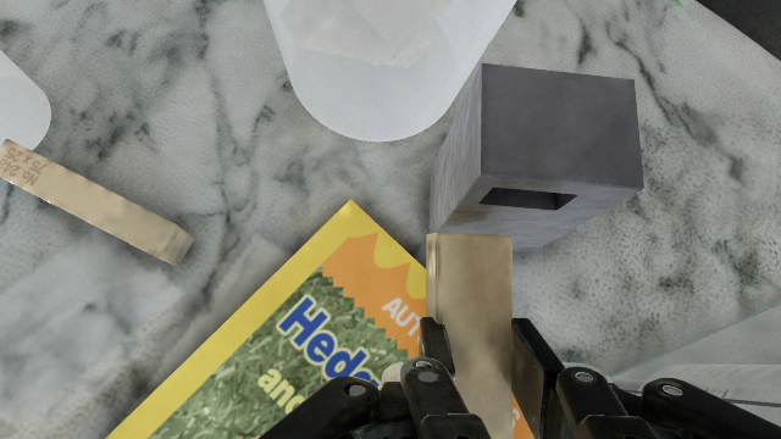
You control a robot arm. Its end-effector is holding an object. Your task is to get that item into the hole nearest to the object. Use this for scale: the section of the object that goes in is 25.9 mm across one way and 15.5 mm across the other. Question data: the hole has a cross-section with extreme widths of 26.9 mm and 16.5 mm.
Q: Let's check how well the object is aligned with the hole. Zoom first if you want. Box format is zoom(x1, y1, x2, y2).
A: zoom(290, 109, 620, 439)
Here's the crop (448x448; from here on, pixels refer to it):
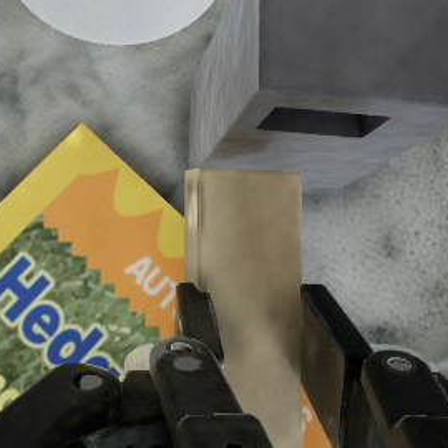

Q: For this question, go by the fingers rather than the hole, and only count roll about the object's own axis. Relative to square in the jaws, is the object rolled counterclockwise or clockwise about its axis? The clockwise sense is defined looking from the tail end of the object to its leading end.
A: clockwise

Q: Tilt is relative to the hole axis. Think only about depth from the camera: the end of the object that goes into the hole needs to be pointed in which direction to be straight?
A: Away from the camera

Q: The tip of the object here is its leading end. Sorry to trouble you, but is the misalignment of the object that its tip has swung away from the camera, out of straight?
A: No

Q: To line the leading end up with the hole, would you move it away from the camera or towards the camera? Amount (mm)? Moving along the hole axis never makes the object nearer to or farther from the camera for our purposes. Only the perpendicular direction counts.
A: 8.4 mm towards

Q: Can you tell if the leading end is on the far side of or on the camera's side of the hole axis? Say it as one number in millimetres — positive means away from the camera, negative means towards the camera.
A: 8.4
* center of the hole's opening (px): [321, 123]
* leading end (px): [241, 170]
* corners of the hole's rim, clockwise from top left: [275, 106], [392, 117], [362, 138], [255, 129]
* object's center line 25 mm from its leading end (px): [239, 272]
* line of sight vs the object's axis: 89°
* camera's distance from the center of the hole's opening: 16.4 cm
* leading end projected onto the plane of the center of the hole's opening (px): [241, 134]
